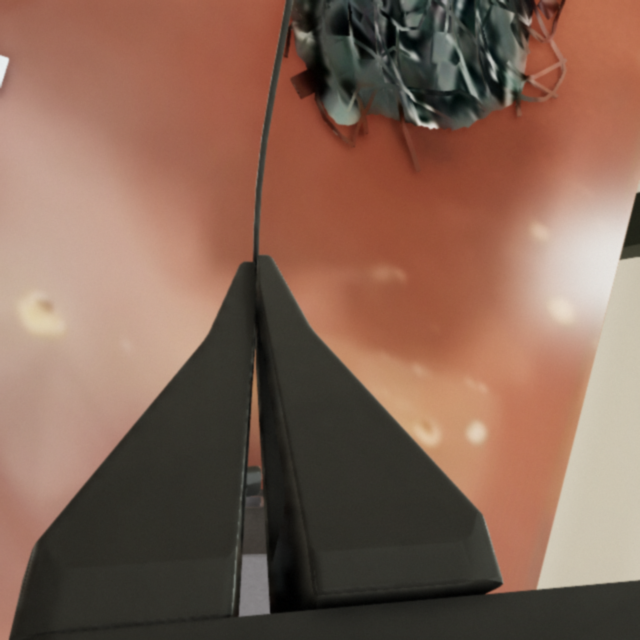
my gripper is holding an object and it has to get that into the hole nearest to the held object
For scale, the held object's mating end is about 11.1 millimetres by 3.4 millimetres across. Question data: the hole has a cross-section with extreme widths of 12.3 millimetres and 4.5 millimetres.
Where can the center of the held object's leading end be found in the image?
(242, 494)
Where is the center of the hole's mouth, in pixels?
(241, 501)
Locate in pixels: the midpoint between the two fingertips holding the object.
(255, 277)
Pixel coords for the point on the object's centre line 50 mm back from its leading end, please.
(253, 366)
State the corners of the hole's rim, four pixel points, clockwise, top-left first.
(222, 497), (261, 496), (260, 506), (220, 507)
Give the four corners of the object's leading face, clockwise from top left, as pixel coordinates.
(224, 492), (258, 488), (260, 496), (225, 500)
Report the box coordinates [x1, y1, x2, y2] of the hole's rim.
[220, 496, 261, 507]
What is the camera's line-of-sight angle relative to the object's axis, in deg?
40 degrees
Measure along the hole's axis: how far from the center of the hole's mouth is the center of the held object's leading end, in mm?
1.5 mm
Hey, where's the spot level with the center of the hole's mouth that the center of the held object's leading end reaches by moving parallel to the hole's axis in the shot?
(242, 498)
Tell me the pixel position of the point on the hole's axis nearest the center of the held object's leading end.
(241, 498)
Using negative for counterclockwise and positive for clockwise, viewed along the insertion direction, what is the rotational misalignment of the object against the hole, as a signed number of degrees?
-10°
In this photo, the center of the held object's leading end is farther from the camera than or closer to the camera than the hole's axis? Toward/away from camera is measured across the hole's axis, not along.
Farther
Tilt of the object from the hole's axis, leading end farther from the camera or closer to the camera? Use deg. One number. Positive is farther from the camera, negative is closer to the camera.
10
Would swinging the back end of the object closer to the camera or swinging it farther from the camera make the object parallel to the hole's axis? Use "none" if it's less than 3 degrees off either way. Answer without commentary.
Farther
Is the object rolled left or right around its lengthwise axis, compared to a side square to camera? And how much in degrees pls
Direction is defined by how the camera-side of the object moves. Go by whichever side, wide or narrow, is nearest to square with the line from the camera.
Right, 11 degrees
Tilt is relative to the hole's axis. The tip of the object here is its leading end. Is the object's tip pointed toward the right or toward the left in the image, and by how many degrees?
Toward the left, 3°
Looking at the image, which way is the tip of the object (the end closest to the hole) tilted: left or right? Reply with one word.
left
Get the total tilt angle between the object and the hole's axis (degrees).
10 degrees
